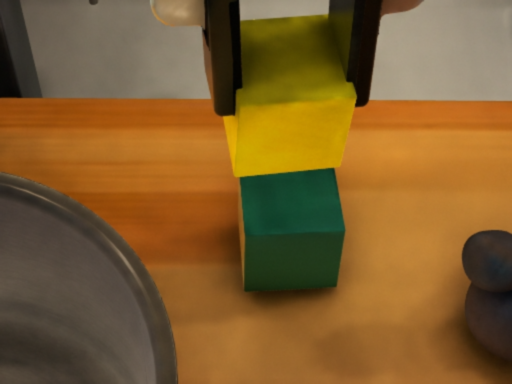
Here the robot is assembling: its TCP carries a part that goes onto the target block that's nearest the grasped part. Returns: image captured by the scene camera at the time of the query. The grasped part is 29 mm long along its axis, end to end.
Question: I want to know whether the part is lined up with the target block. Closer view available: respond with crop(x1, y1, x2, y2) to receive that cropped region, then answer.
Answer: crop(110, 10, 400, 300)
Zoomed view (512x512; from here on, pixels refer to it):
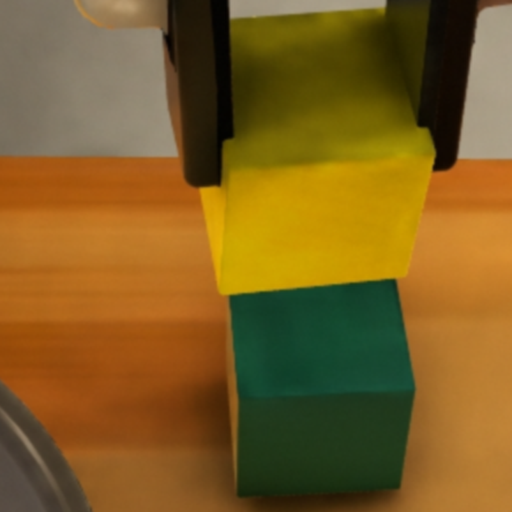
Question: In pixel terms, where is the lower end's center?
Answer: (296, 213)
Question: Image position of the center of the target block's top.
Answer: (318, 325)
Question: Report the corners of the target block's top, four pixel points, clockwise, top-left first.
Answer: (225, 264), (394, 257), (417, 390), (237, 399)
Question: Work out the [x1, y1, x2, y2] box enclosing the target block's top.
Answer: [225, 257, 417, 399]
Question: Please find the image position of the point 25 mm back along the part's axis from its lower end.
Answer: (311, 104)
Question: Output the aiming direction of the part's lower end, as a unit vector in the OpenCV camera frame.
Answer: [-0.06, 0.57, 0.82]
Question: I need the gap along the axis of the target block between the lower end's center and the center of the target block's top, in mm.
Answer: 26 mm
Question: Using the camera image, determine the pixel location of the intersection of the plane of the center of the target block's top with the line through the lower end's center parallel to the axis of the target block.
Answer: (291, 321)
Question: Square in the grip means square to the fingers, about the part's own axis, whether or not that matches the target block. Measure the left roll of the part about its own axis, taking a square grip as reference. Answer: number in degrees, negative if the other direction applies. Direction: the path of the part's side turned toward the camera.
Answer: 0
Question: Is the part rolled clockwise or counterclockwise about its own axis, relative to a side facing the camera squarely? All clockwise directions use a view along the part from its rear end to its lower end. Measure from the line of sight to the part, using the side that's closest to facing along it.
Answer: counterclockwise
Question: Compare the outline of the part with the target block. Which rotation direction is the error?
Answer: Counterclockwise
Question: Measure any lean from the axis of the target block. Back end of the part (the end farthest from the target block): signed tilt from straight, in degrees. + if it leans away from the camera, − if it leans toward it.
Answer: -6°
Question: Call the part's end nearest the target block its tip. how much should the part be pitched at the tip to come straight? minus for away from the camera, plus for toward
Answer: +6°
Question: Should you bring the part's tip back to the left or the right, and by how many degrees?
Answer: The right, 3°
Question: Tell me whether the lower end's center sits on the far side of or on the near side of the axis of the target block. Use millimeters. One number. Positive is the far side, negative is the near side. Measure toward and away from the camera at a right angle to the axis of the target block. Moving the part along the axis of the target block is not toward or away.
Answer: 0
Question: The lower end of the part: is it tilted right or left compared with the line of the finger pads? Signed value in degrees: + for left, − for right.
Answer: 0
